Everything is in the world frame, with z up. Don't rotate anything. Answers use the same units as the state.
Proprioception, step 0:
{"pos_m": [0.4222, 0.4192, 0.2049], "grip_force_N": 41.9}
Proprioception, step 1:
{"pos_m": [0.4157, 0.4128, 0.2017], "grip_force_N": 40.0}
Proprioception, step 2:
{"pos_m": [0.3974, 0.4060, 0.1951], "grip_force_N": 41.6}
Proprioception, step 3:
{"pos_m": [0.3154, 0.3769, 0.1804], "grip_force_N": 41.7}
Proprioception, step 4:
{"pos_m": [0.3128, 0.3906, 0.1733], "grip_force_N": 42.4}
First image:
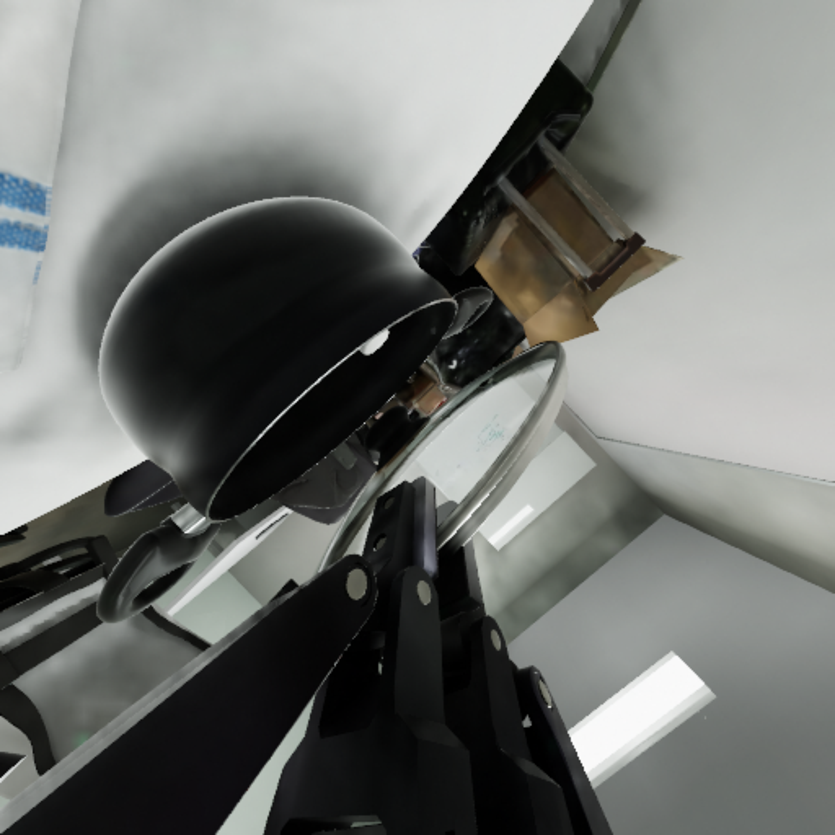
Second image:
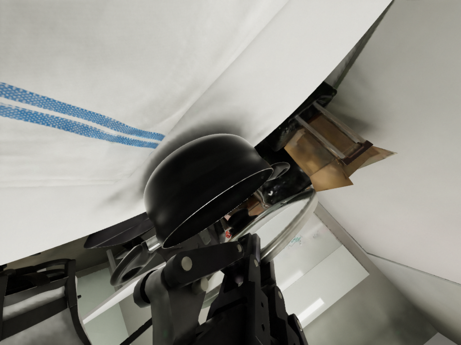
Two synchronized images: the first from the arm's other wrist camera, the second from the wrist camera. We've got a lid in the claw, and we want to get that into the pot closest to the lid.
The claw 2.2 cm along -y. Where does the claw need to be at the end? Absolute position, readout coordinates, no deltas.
[0.3128, 0.3686, 0.1733]
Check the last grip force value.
42.4 N
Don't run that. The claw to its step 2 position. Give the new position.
[0.3974, 0.4060, 0.1951]
